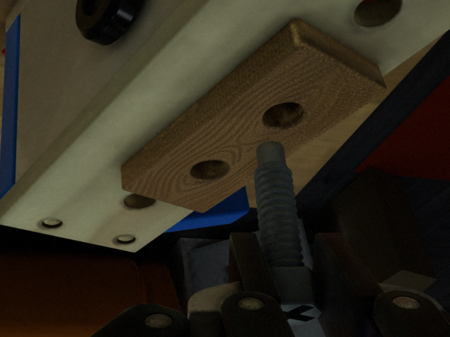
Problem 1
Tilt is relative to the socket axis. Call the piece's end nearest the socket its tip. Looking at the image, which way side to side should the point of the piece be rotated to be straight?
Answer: Left

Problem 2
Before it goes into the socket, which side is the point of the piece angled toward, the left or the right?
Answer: It's angled toward the right.

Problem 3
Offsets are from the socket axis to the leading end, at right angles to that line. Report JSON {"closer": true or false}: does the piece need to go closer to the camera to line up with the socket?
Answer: {"closer": false}

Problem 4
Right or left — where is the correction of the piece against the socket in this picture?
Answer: Right
